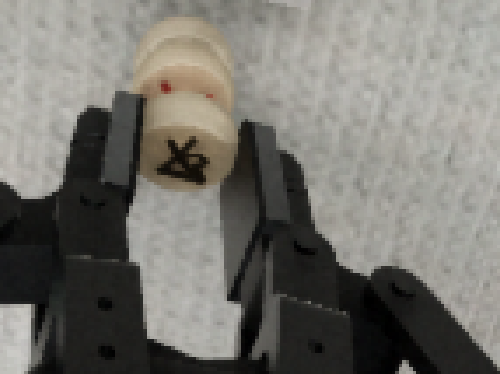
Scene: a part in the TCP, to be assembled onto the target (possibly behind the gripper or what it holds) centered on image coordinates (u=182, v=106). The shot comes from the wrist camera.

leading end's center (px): (185, 124)
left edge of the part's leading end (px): (135, 121)
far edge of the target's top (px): (181, 147)
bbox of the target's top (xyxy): [133, 63, 231, 147]
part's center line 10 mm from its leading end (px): (182, 156)
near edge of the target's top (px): (183, 63)
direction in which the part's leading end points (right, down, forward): [0.06, -0.62, 0.78]
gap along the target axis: 3.2 mm
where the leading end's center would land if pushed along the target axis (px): (185, 117)

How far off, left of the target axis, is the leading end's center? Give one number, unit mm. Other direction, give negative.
-0.8

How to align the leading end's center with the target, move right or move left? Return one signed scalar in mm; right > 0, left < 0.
-0.8

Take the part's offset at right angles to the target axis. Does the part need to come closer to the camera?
Yes.

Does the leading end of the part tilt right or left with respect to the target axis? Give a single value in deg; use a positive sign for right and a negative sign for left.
3

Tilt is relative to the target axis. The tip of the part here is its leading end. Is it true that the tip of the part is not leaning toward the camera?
No

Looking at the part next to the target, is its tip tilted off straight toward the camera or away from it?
Its tip is tilted off toward the camera.
